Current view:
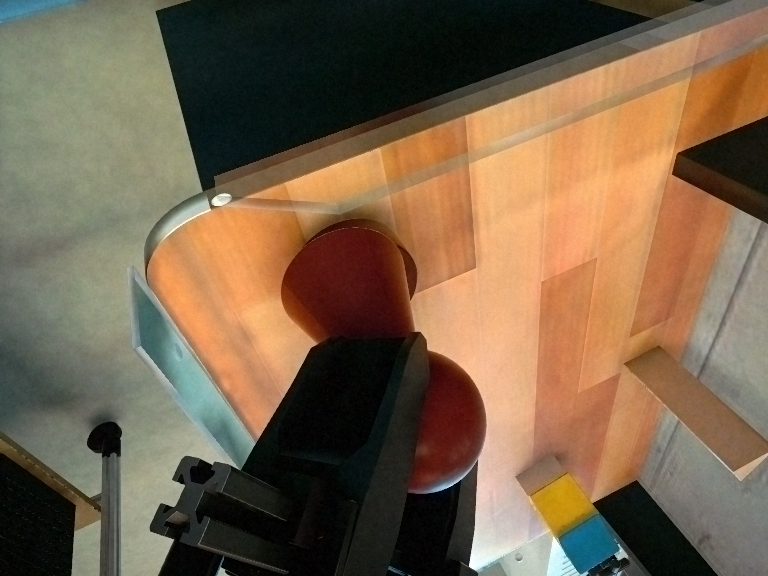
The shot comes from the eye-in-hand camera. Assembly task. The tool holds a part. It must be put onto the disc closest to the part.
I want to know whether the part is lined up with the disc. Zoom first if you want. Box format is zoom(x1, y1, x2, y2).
zoom(90, 116, 550, 576)
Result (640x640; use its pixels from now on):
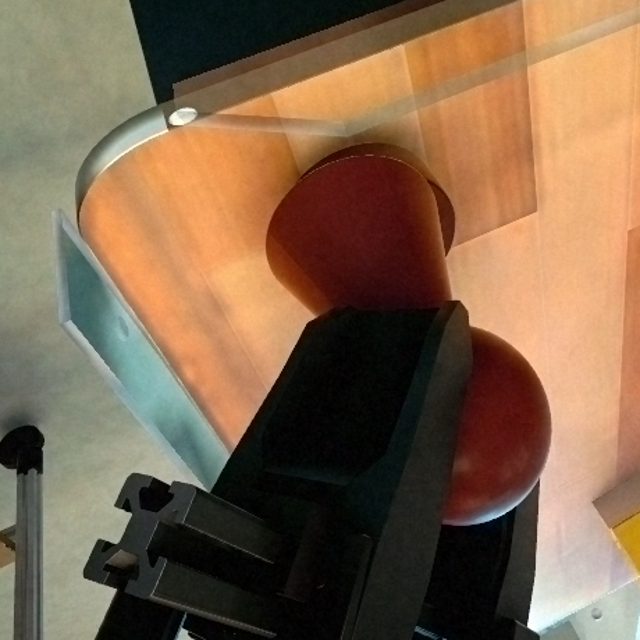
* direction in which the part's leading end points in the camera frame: [-0.37, -0.59, 0.72]
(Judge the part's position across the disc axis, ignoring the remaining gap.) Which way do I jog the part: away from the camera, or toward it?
away
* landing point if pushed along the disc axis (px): x=351, y=228
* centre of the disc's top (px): x=378, y=249
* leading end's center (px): x=352, y=230
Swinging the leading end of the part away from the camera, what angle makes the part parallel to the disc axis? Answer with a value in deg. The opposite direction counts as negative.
-1
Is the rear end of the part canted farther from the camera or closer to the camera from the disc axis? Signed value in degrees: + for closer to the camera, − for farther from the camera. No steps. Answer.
+1
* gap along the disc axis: 0.5 mm
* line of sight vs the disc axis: 44 degrees
